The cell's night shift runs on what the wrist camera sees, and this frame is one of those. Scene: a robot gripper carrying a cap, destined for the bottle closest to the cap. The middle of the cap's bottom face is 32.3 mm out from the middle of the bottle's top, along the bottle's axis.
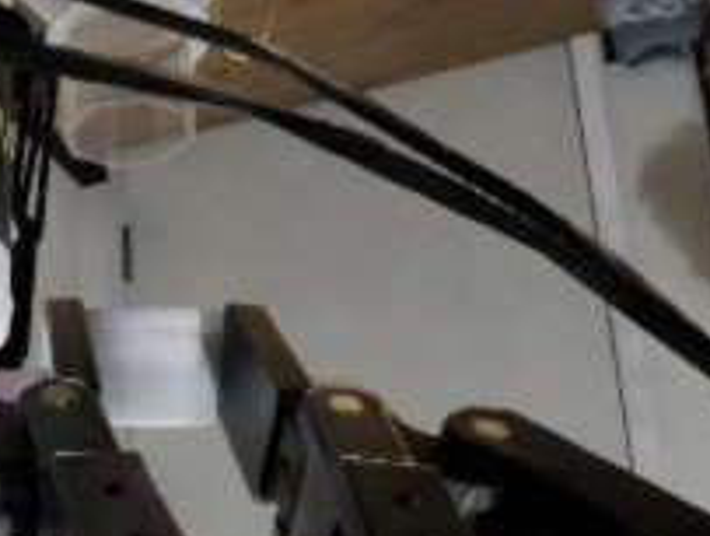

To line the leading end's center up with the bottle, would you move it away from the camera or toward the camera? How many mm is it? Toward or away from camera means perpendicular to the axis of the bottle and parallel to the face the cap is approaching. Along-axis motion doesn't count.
Toward, 13 mm
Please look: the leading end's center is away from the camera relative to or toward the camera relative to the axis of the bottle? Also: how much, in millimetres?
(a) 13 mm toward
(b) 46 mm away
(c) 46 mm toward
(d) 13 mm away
d
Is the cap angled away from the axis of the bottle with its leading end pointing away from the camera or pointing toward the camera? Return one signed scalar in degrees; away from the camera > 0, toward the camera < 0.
-14
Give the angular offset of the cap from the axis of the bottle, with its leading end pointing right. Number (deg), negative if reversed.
2
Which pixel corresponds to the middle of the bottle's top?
(129, 135)
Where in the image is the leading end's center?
(141, 314)
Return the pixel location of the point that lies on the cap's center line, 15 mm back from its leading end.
(141, 388)
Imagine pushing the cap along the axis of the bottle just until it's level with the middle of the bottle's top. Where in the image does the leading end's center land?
(138, 167)
